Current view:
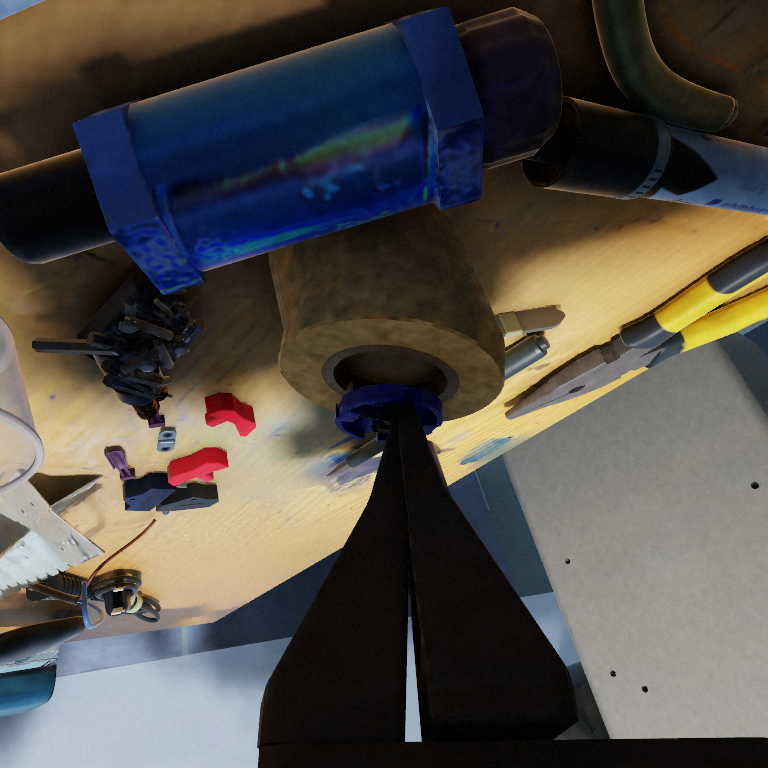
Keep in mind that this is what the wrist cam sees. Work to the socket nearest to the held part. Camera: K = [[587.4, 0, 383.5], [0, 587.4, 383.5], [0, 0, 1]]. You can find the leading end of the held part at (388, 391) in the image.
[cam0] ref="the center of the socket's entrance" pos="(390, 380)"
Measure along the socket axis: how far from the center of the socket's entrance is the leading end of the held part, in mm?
2.9 mm

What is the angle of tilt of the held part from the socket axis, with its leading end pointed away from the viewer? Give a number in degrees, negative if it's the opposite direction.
1

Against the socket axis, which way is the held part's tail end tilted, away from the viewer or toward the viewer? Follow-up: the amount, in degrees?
Toward, 1 degree

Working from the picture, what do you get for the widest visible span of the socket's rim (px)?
114 px

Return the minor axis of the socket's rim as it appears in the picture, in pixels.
52 px

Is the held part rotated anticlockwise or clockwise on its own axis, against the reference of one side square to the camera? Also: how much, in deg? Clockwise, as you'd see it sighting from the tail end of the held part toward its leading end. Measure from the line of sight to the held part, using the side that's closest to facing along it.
Clockwise, 24 degrees

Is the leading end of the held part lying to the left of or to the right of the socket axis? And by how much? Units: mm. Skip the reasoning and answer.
Left, 0.1 mm

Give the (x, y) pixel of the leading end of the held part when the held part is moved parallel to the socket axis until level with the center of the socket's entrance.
(389, 381)

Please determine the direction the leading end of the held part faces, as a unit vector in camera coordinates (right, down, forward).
[-0.01, -0.89, 0.46]

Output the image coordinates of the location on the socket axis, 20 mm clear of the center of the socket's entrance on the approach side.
(382, 452)

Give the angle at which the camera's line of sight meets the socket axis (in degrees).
63 degrees

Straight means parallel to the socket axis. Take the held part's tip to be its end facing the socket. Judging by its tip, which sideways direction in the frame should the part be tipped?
Right

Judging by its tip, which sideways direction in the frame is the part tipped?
Left
